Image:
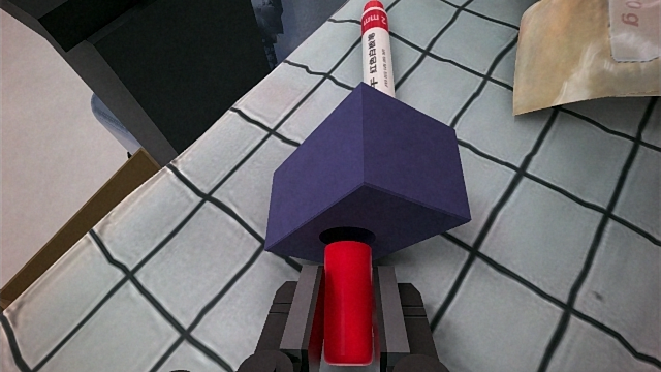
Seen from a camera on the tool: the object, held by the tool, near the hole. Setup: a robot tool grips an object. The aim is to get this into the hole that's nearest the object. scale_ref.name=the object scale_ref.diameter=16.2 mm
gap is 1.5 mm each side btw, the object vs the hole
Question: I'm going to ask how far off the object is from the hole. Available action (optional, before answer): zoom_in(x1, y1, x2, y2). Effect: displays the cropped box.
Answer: zoom_in(250, 182, 440, 372)
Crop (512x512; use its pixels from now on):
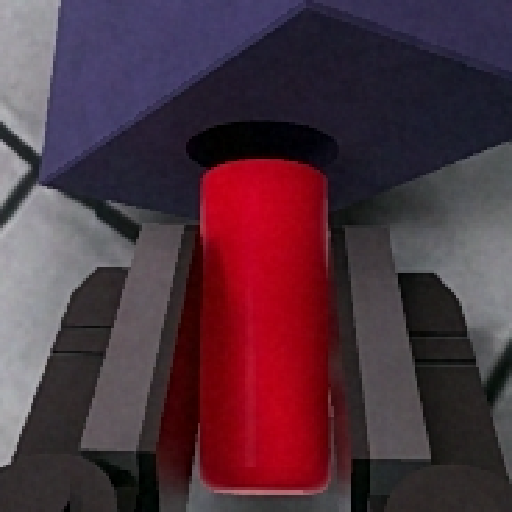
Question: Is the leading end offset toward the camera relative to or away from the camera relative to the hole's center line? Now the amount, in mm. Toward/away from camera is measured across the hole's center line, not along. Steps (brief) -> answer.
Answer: Leading end at (264, 180), hole at (262, 151)
Gap along the axis ≈ 1.3 mm
Pushed straight in, it lands at (264, 170)
Its miss has a component of 19.8 px away from the camera
Scale that way ≈ 2.8 px/mm
Offset = 19.8 / 2.8 = 7.1 mm
Final answer: away, 7.1 mm
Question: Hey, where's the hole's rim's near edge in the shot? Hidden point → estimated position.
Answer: (262, 120)
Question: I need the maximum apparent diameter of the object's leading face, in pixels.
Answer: 124 px
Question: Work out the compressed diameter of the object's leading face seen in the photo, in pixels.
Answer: 42 px
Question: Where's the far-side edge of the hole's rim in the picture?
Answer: (262, 177)
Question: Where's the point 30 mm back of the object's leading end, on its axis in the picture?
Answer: (264, 428)
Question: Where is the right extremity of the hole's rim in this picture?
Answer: (340, 151)
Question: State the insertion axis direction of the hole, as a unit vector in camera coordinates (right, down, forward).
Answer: [0.03, -0.87, 0.49]
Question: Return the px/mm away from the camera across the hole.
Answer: 2.9
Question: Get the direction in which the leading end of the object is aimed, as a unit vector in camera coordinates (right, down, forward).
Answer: [0.02, -0.87, 0.49]
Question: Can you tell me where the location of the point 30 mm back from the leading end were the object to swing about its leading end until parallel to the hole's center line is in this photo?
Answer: (263, 428)
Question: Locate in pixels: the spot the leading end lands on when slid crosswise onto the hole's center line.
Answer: (262, 160)
